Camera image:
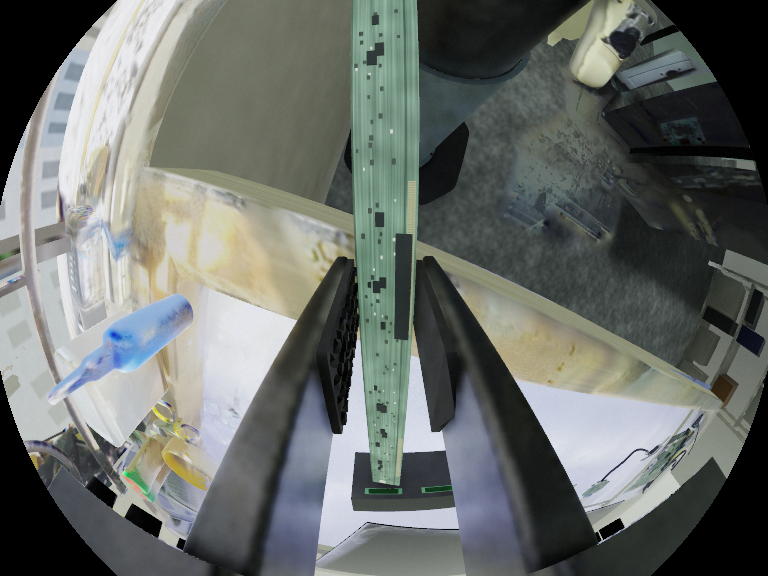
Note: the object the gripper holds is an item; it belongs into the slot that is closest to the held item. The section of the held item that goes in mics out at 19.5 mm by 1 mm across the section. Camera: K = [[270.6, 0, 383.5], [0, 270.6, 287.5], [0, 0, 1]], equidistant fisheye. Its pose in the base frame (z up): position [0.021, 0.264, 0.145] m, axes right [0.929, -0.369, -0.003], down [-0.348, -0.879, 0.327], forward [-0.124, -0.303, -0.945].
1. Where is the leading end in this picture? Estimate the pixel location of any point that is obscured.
x=386, y=483
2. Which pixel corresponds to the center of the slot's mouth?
x=383, y=491
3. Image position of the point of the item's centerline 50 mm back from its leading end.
x=386, y=452
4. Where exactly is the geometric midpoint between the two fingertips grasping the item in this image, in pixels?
x=385, y=291
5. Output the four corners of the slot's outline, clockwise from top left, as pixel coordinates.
x=368, y=488, x=398, y=488, x=398, y=493, x=368, y=493
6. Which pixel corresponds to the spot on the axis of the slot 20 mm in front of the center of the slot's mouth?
x=383, y=479
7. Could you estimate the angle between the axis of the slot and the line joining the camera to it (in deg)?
27.8°
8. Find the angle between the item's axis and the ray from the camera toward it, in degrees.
22.1°
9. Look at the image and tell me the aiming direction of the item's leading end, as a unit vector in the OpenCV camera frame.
[0.01, 0.89, 0.45]
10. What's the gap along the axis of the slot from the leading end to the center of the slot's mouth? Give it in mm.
13.2 mm
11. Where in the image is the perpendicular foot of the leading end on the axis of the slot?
x=383, y=483
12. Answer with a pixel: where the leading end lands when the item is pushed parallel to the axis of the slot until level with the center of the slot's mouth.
x=385, y=491
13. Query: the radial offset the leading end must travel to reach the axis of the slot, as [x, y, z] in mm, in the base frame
[-1.5, 0.6, 0.4]
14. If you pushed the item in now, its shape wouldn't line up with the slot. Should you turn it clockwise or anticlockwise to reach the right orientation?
Turn it anticlockwise.
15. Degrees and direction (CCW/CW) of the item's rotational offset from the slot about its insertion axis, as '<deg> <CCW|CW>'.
11.5 CW
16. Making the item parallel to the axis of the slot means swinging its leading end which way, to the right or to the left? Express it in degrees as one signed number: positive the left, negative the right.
0.8
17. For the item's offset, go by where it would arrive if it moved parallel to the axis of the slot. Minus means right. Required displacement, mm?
1.6 mm
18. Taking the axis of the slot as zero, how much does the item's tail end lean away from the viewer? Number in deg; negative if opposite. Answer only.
-7.5
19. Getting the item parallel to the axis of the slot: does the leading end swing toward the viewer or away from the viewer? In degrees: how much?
toward, 7.5°
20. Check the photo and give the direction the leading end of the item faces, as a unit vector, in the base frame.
[-0.36, -0.92, -0.13]
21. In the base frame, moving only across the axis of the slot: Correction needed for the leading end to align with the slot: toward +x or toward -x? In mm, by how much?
-x, 1.5 mm
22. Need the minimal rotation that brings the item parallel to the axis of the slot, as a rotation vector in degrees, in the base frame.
[-7, 3, -1]
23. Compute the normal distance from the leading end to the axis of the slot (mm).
1.7 mm
